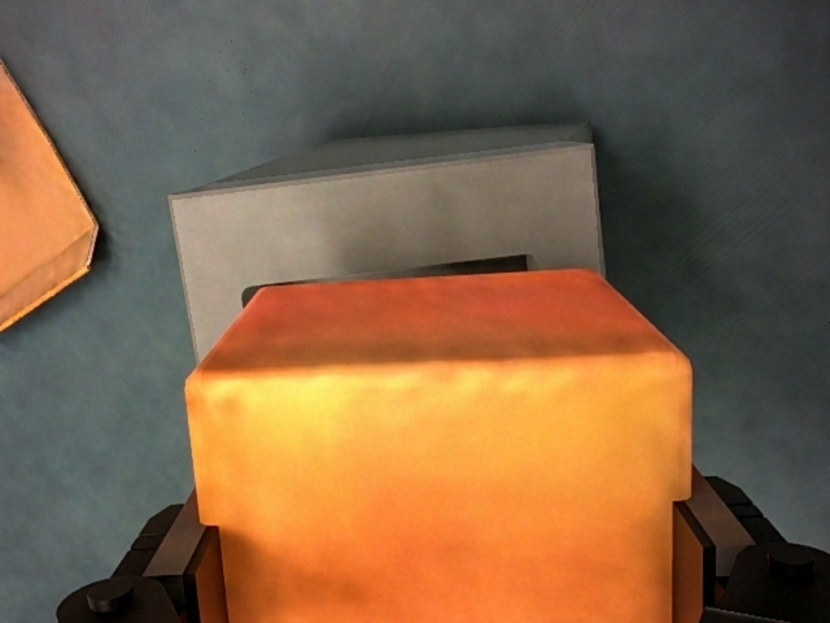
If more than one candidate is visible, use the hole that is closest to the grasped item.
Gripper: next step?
Roll the grasped item 3.5° counterclockwise, as seen from its tail end. Shift the grasped item 6.7 mm left and 4.4 mm away from the camera. Then push it straight in.

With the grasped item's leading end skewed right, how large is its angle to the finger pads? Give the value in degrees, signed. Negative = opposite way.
-0.2
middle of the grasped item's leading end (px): (436, 434)
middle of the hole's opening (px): (406, 410)
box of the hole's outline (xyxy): [239, 252, 565, 558]
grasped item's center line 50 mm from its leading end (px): (444, 542)
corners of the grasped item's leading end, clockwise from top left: (257, 285), (599, 266), (604, 573), (286, 590)
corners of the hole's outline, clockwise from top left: (239, 287), (539, 252), (565, 526), (283, 558)
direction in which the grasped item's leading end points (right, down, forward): [0.00, -0.21, 0.98]
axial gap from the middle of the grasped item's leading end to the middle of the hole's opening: 31.2 mm
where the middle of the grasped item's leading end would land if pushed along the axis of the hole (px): (433, 392)
